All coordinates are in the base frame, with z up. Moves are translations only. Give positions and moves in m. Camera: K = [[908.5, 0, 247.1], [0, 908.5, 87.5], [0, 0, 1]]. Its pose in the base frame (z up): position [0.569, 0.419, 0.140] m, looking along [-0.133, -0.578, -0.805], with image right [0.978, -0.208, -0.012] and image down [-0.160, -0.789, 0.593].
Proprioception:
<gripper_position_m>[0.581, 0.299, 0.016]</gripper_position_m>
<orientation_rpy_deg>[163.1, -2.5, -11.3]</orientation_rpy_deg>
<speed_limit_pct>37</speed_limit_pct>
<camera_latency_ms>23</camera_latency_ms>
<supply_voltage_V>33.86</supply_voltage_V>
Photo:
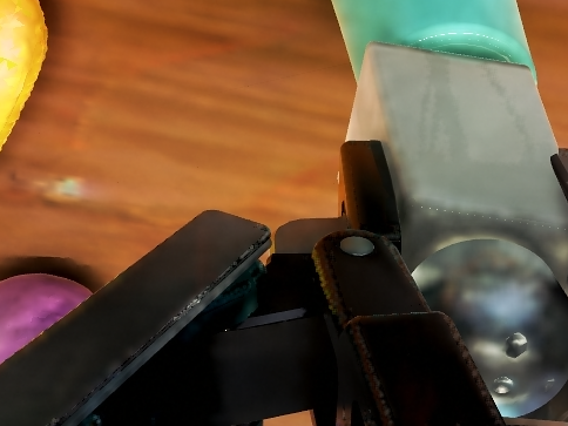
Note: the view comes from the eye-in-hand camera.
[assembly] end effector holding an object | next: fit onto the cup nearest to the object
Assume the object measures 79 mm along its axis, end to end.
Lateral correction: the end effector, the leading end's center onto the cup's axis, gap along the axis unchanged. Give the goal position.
[0.587, 0.299, 0.016]
